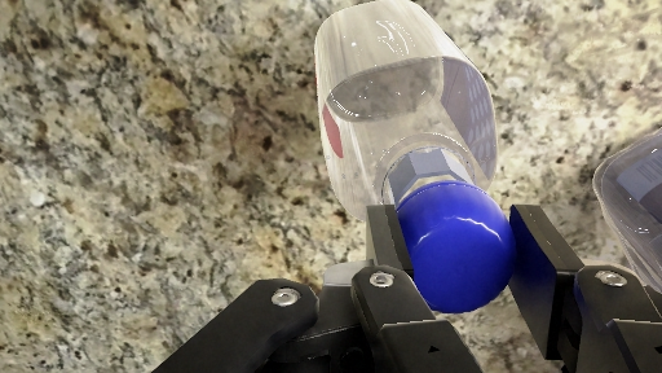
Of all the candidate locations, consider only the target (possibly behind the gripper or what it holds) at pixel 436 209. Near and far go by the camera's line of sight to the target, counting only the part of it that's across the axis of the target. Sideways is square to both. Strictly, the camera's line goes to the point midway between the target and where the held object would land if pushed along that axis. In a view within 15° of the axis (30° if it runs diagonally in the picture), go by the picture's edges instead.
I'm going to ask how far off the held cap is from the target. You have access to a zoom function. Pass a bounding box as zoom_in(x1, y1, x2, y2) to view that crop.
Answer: zoom_in(310, 90, 530, 310)
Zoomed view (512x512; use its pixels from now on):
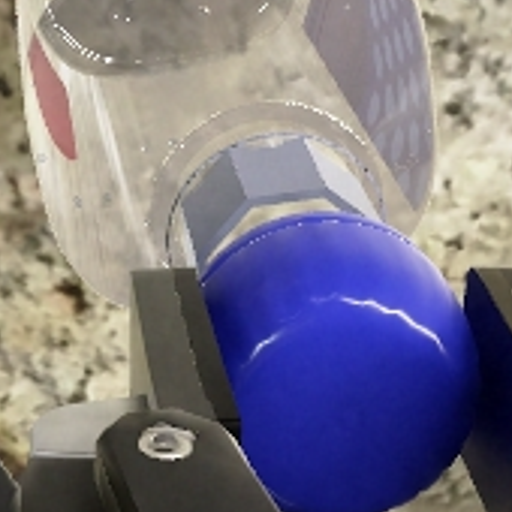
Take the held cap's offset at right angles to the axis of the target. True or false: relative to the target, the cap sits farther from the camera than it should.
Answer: False
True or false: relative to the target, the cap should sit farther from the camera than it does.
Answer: True
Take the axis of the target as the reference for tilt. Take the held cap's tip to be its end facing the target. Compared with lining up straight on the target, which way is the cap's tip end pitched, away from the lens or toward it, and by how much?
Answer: Away from the lens, 2°
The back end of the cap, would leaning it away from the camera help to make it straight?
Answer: Yes
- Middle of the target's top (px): (293, 278)
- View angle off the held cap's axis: 29 degrees
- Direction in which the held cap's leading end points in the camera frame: [-0.02, -0.40, 0.92]
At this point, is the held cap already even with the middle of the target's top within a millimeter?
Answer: No
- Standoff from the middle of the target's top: 21.8 mm
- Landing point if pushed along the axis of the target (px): (278, 246)
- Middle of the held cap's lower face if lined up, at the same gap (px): (326, 364)
